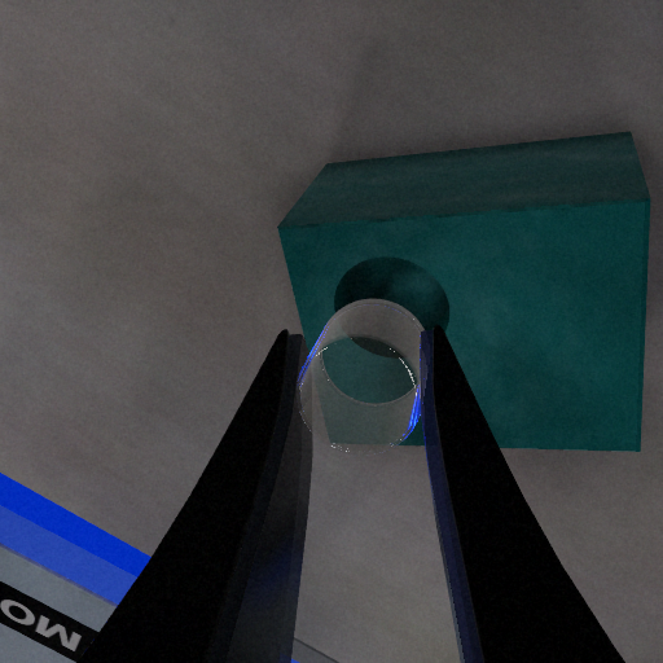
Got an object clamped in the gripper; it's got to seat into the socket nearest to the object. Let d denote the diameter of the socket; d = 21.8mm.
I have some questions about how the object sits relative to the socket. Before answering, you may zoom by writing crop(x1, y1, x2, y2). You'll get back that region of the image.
crop(220, 250, 550, 580)
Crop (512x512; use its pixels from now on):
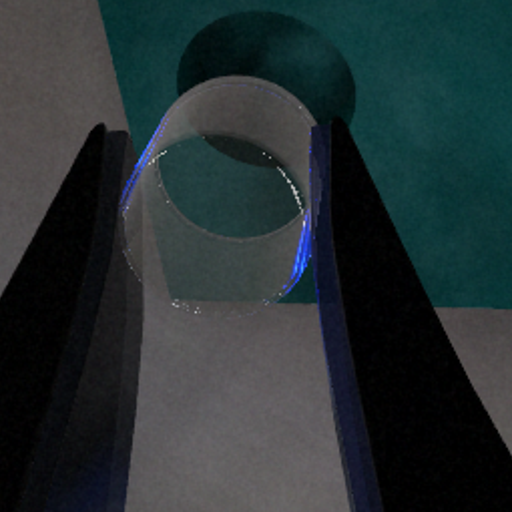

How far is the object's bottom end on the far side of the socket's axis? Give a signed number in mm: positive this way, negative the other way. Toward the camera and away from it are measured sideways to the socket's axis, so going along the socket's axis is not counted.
6

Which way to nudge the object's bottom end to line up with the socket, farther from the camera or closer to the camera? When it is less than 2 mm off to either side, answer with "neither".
Closer

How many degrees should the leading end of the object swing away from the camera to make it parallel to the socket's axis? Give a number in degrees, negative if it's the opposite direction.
-20

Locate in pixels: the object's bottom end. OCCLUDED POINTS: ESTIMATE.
(238, 160)

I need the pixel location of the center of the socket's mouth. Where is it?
(264, 92)

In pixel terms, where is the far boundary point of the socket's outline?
(239, 161)

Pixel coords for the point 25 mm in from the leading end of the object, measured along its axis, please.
(214, 228)

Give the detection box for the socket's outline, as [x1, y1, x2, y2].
[177, 10, 355, 168]

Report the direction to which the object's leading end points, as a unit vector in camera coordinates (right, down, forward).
[0.15, -0.23, 0.96]

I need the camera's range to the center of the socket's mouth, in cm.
13.1 cm

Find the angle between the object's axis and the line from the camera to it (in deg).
16°

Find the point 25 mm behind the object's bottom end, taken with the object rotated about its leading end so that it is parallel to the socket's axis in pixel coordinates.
(186, 298)

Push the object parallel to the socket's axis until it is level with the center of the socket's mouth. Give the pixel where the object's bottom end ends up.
(249, 131)
